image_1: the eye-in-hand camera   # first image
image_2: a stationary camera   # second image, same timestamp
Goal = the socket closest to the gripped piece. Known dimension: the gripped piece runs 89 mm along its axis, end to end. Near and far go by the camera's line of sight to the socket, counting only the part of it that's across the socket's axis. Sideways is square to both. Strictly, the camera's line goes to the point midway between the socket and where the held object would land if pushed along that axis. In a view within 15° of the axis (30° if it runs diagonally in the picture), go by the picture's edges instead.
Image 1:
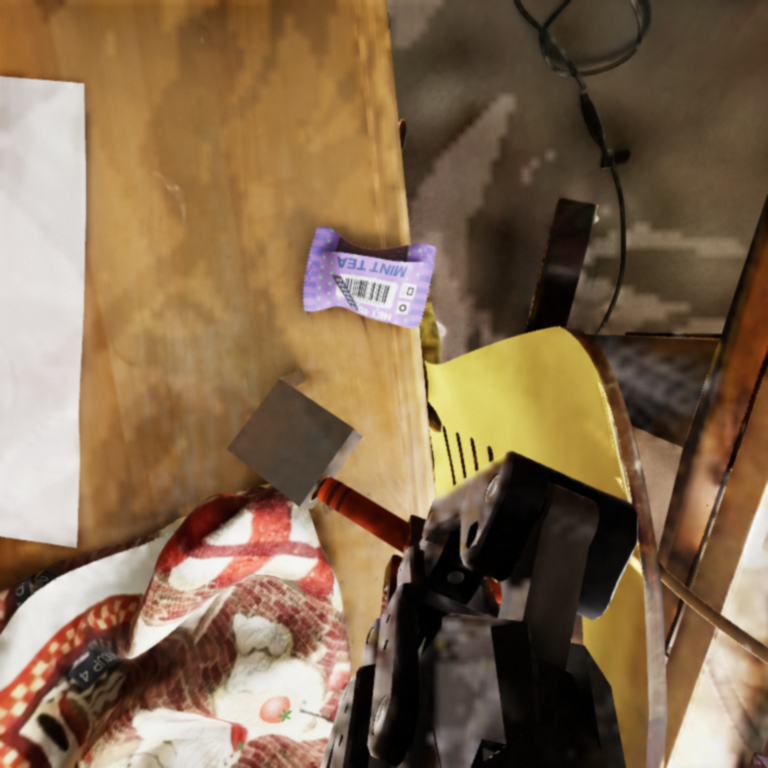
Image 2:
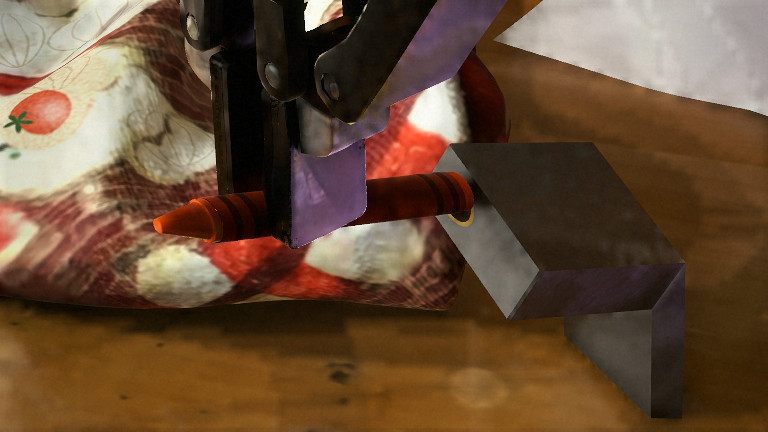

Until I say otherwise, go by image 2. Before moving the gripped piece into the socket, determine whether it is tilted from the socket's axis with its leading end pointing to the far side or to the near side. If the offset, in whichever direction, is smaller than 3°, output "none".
Far side

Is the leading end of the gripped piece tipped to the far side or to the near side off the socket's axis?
Far side

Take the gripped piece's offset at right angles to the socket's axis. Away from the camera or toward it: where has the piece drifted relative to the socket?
Toward it

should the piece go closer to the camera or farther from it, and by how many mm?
farther from the camera, 5.1 mm

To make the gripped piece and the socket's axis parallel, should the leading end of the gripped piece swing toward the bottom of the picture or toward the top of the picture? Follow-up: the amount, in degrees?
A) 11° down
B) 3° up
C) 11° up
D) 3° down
D
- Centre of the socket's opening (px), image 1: [319, 488]
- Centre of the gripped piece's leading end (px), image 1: [323, 487]
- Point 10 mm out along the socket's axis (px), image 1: [335, 501]
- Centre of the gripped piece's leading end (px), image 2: [460, 190]
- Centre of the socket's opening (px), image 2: [455, 199]
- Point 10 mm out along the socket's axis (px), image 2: [423, 200]
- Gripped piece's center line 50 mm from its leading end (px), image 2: [300, 209]
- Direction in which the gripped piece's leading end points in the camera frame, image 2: [0.72, -0.09, 0.69]
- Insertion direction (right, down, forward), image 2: [0.77, -0.03, 0.64]
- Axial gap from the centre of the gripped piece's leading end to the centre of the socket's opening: 2.9 mm
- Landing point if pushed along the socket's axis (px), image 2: [470, 190]
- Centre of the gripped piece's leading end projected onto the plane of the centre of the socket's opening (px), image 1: [318, 483]
